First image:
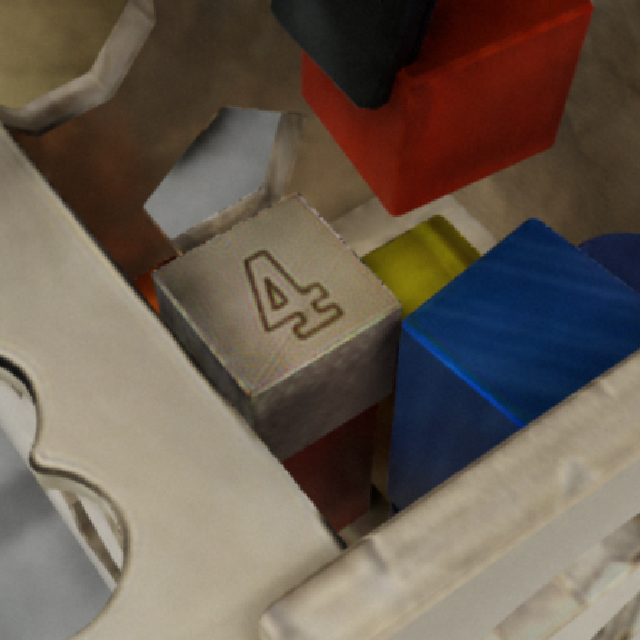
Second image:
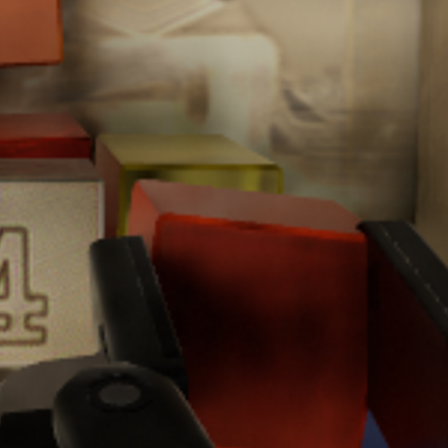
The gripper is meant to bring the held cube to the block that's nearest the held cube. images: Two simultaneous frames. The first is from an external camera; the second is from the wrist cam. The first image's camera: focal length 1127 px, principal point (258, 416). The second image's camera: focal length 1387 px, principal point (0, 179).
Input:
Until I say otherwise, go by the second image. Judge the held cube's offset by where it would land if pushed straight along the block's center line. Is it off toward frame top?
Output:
Yes

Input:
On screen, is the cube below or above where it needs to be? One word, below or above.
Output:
above

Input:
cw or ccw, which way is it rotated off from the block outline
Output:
cw

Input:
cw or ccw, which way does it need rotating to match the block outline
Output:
ccw

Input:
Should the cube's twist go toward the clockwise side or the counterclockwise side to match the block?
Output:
counterclockwise

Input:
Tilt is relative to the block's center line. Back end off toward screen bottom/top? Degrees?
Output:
Toward screen bottom, 2°

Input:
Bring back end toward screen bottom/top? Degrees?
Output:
Toward screen top, 2°

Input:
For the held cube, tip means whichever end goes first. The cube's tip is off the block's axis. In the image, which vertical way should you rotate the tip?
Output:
Down

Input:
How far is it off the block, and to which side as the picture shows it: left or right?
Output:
3.5 mm to the left

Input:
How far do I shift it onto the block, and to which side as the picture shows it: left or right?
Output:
3.5 mm to the right

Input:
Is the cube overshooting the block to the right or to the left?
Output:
left

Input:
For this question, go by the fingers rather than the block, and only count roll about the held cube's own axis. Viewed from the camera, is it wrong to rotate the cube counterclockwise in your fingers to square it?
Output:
No

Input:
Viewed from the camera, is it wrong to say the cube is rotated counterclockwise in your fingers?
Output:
Yes
